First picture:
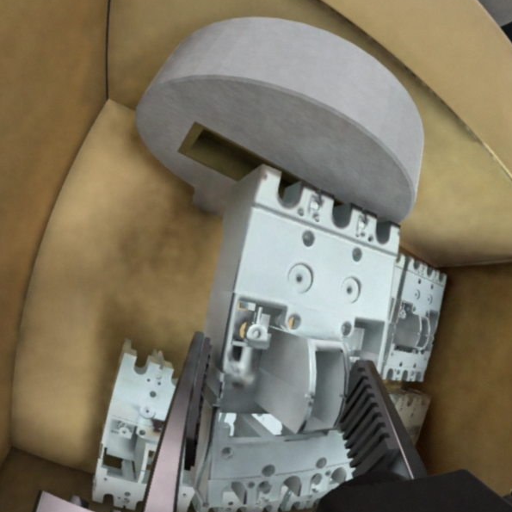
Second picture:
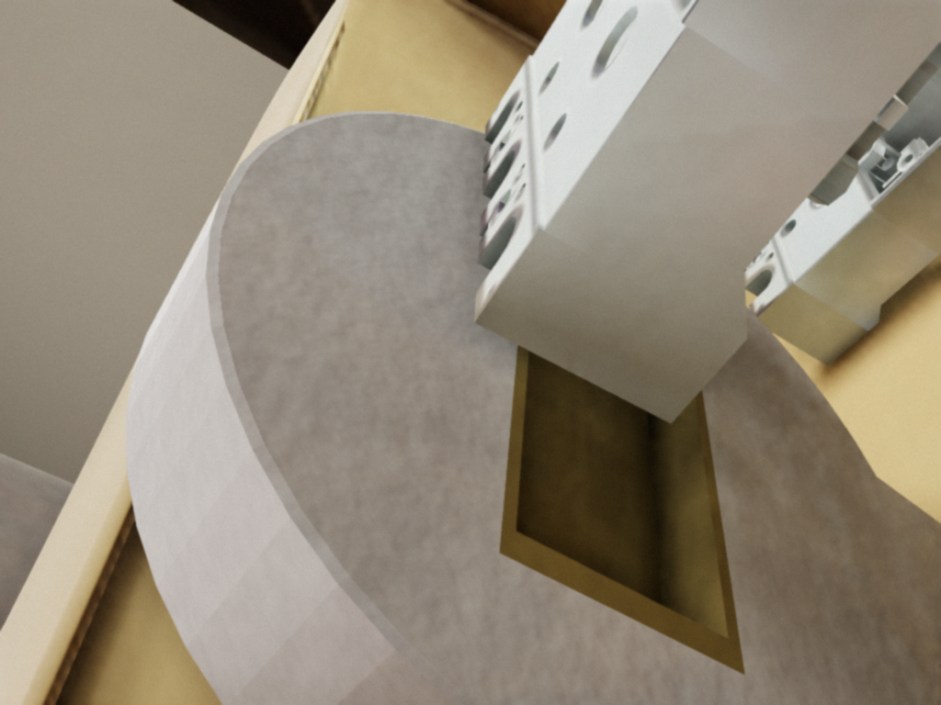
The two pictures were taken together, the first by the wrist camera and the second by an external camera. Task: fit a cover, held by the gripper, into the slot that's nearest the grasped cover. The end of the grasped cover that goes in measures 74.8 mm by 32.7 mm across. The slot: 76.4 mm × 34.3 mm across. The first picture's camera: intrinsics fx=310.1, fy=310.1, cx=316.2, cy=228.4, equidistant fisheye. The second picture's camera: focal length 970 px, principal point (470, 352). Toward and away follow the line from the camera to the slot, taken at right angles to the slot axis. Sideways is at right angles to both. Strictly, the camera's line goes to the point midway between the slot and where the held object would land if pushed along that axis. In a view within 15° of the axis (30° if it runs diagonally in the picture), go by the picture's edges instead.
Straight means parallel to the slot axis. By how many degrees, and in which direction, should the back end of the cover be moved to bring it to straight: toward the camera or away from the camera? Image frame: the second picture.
4.0°, toward the camera

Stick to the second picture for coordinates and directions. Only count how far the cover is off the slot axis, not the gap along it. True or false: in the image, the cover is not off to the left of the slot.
False

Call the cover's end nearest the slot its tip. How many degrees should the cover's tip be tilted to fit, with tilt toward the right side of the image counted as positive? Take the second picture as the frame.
-4.3°

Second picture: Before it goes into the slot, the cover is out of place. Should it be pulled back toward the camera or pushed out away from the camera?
Pulled back
